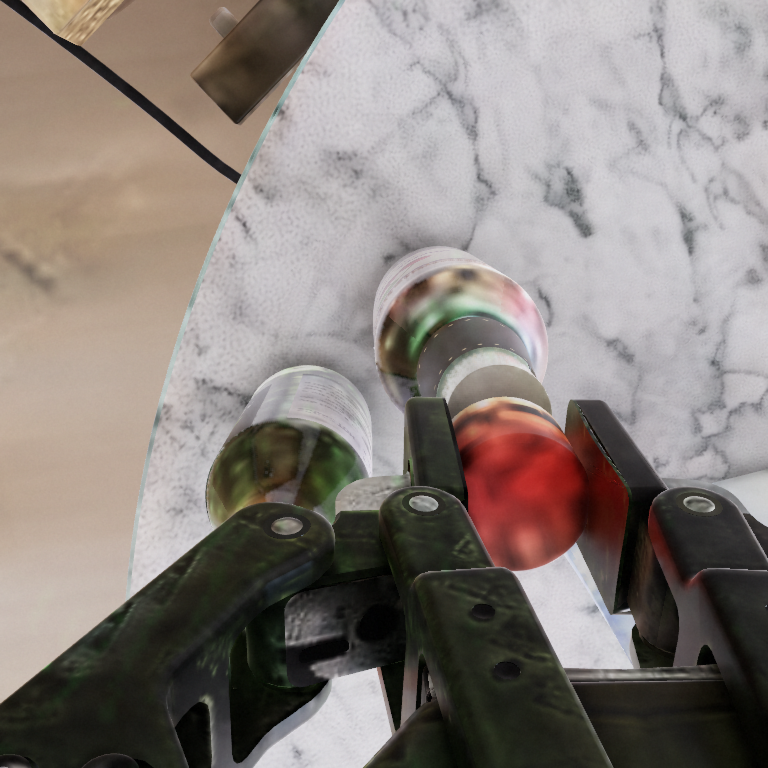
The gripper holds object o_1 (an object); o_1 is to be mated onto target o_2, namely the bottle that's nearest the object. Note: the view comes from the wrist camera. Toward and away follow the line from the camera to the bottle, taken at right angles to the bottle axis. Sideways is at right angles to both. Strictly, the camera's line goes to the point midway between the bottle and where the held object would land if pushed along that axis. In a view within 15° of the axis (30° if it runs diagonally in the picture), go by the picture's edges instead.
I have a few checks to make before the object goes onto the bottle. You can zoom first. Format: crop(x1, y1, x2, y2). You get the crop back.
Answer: crop(430, 340, 660, 570)
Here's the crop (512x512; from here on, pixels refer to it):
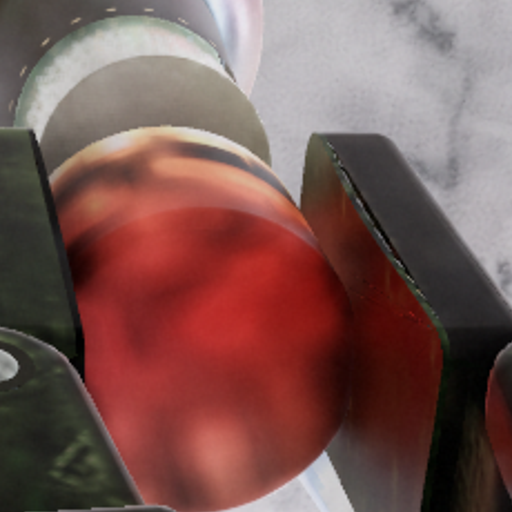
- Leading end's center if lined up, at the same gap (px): [175, 209]
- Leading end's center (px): [158, 268]
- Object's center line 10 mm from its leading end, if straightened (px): [175, 304]
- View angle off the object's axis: 22.4°
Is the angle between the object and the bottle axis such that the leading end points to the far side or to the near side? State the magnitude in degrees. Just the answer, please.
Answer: Near side, 4.2°
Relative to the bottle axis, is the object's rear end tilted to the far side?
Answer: Yes
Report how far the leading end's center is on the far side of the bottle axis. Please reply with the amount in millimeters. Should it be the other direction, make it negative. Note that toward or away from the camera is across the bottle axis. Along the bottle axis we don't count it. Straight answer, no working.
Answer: +3.9
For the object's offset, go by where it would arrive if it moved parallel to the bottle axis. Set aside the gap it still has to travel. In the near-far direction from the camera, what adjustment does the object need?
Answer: Move it nearer the camera.
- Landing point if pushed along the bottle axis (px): [138, 226]
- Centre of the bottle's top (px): [153, 171]
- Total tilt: 4.3°
